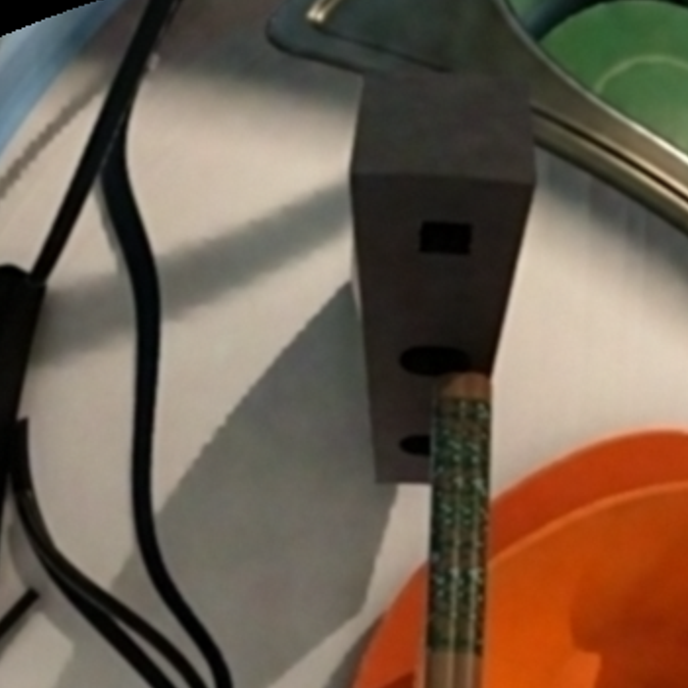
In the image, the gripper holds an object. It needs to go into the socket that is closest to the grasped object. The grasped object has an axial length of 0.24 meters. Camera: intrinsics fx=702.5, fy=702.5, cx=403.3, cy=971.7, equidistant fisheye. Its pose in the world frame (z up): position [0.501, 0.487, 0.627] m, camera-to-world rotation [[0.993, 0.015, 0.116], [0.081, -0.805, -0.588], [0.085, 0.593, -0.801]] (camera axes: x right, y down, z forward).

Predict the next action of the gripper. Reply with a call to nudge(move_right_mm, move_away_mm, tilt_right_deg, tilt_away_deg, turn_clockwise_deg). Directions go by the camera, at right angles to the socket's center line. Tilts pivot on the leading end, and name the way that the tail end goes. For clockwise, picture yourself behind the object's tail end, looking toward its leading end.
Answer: nudge(-6.6, -1.7, 0, 7, 0)

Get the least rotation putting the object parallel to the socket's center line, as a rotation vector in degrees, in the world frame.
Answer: [7, 1, 1]

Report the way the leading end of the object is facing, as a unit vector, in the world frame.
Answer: [0.03, 0.86, -0.50]

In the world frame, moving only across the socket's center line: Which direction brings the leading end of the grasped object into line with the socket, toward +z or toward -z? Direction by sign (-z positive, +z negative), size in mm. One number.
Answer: -0.6
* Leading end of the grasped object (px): (463, 383)
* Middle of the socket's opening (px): (435, 361)
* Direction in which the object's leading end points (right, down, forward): [0.05, -0.99, -0.10]
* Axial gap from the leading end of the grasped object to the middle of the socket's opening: 5.4 mm
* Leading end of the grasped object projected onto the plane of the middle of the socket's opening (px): (463, 366)
